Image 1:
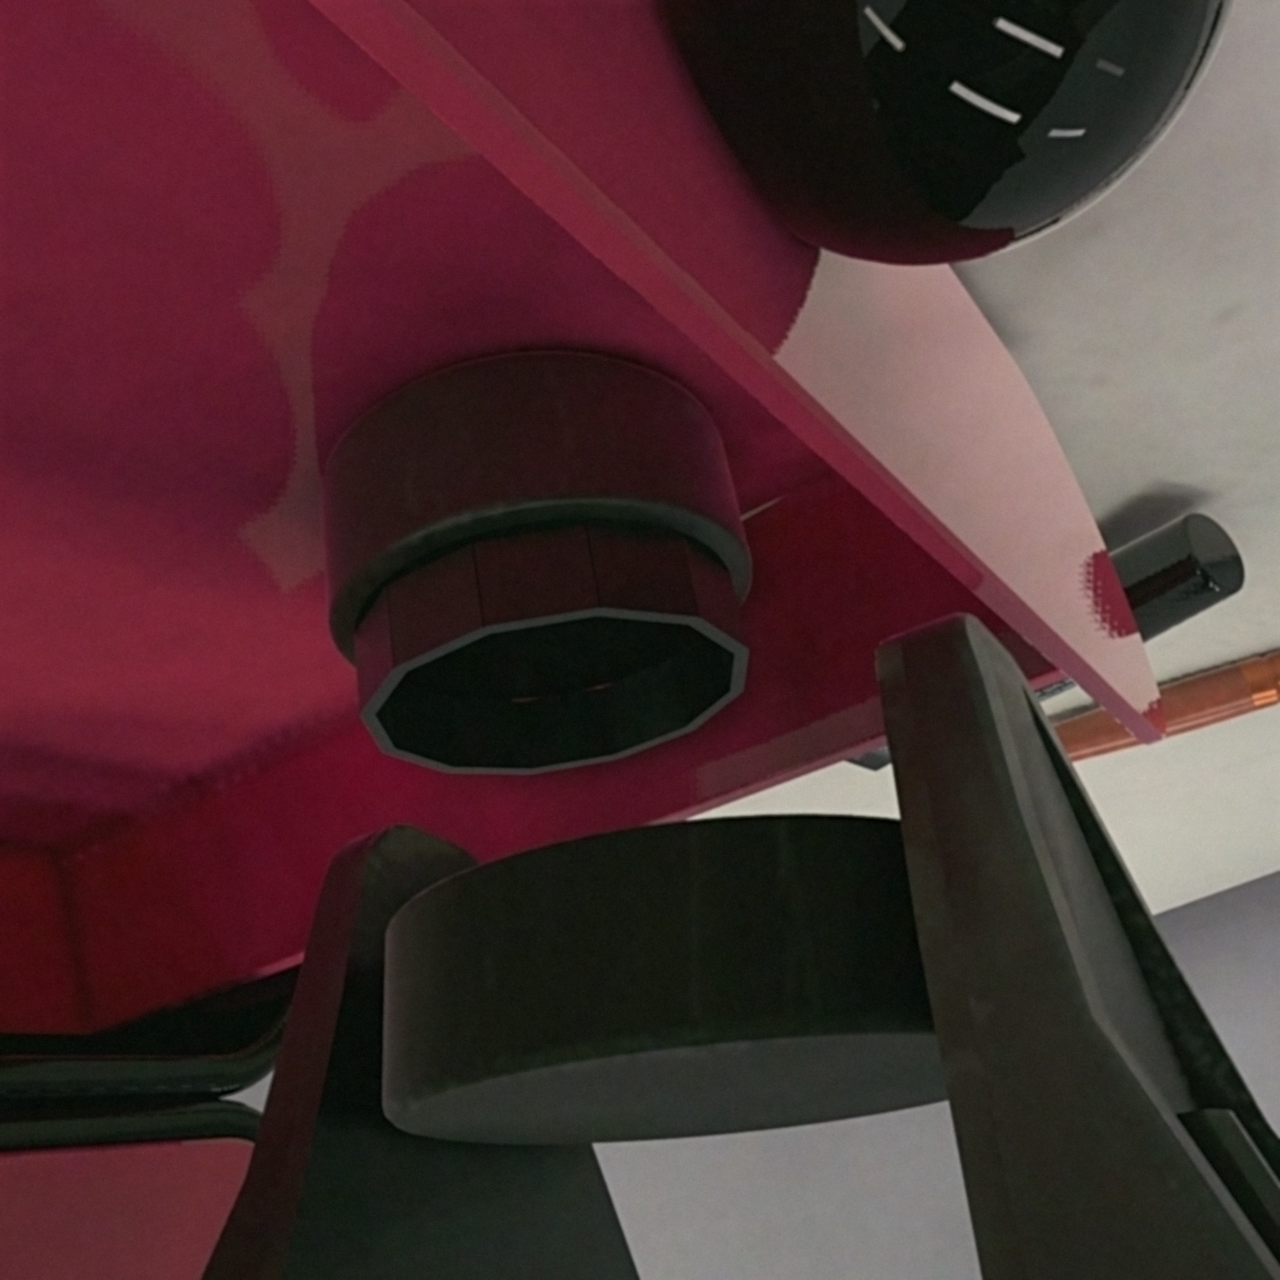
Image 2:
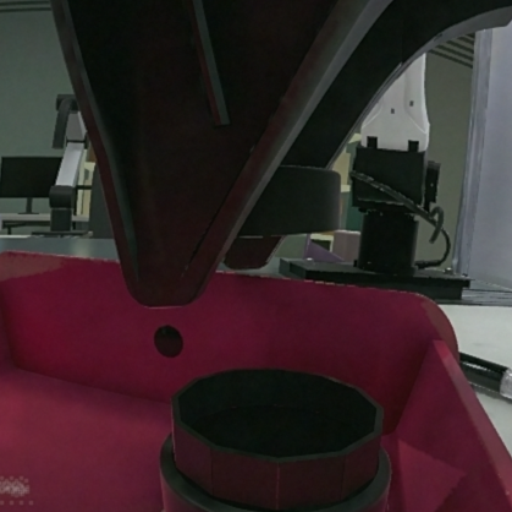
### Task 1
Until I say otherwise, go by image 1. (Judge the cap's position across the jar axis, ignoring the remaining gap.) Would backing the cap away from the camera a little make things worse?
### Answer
No
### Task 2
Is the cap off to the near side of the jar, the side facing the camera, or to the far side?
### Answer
near
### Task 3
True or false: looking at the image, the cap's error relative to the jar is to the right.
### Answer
True
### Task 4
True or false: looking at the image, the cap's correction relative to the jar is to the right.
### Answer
False
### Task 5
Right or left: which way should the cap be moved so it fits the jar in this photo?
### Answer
left
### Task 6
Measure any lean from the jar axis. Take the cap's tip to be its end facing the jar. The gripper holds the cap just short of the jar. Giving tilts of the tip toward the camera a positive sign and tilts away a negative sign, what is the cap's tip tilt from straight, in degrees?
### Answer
-3.0°
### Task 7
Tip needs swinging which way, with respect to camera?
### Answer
Toward the camera.
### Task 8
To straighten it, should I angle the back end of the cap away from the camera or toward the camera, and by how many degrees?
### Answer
Away from the camera, 3.0 degrees
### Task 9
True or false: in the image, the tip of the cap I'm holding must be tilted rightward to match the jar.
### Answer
False
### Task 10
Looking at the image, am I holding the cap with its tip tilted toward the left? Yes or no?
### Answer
No
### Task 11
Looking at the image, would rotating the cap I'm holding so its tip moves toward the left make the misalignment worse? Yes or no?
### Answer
No
